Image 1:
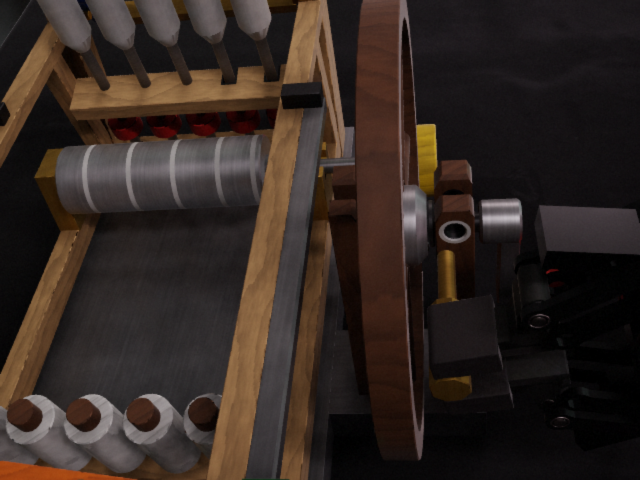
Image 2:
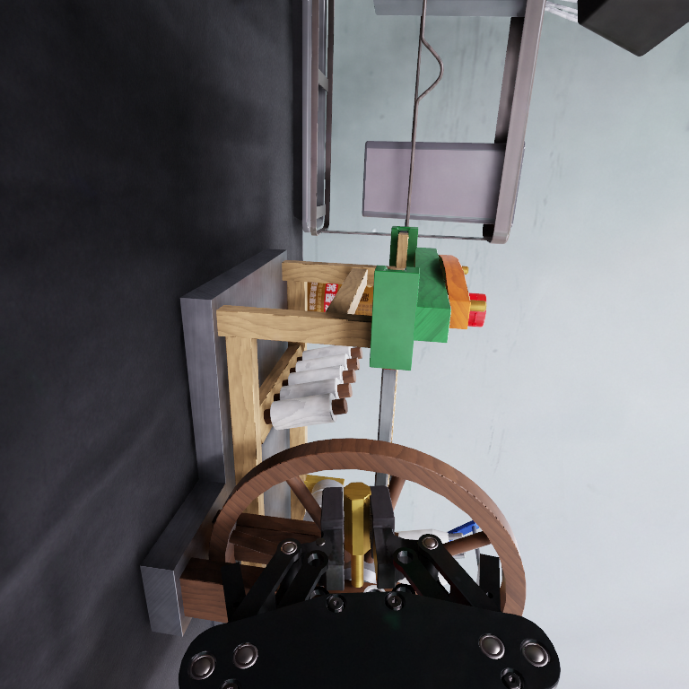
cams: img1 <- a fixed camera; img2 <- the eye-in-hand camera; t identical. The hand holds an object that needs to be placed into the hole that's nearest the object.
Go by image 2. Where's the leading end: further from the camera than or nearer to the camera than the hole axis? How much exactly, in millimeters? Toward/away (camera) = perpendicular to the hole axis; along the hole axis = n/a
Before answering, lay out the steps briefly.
Image 2: leading end at [357, 584], hole at [374, 594]
Image 1: leading end at [445, 253], hole at [454, 231]
Let g be the gap along the axis, d the offset away from image 2's camera, and s the offset to the right in image 2
s ≈ -7.0 mm
In image 2 it looks 3.4 mm out along the axis: 0.65 g + 0.76 d + 0.02 s = 3.4
In image 1 it looks -2.8 mm across the axis (right is positive): -1.0 d - 0.07 s = -2.8
Solving: g = 1.6 mm, d = 3.3 mm
Final answer: 3.3 mm further
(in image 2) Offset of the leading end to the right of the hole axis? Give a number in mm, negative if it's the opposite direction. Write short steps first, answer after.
Leading end at [357, 584], hole at [374, 594]
Gap along the axis ≈ 1.6 mm
Pushed straight in, it lands at [357, 586]
Its miss has a component of 17.6 px to the left
Scale that way ≈ 2.51 px/mm
Offset = 17.6 / 2.51 = 7.0 mm
Final answer: -7.0
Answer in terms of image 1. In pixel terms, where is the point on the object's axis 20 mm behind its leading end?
[447, 308]
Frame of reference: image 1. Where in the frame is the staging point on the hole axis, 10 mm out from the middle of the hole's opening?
[455, 258]
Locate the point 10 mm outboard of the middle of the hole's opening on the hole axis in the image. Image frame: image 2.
[375, 575]
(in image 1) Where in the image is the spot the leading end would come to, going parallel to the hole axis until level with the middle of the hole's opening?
[445, 249]
